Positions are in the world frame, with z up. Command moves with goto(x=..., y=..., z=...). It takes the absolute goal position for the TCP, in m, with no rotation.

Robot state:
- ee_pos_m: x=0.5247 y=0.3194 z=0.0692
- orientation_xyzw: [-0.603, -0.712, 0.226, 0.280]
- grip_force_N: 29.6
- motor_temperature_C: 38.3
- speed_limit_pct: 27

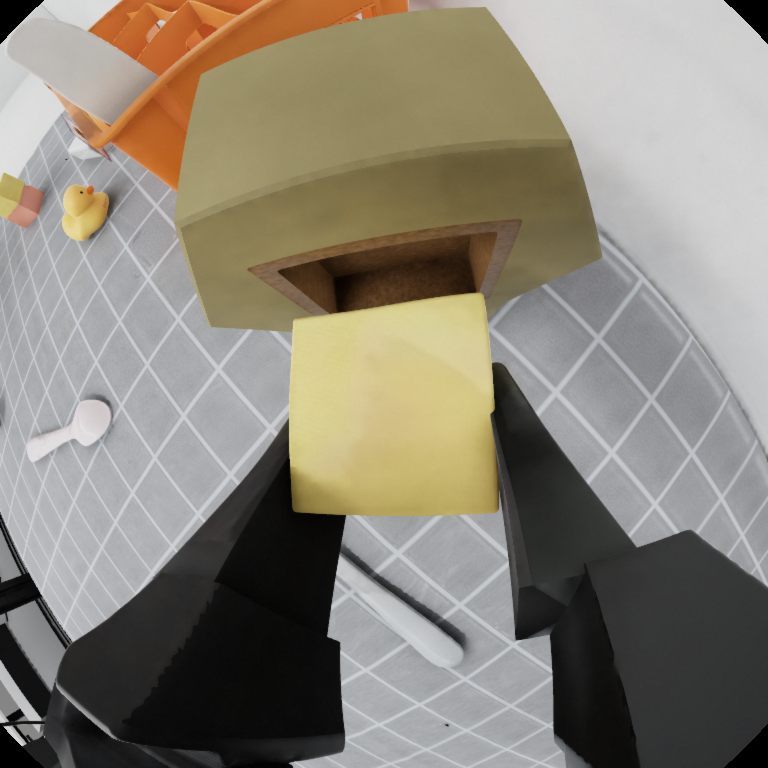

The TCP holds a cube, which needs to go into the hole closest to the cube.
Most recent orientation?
[-0.603, -0.712, 0.226, 0.280]
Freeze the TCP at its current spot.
goto(x=0.5247, y=0.3194, z=0.0692)
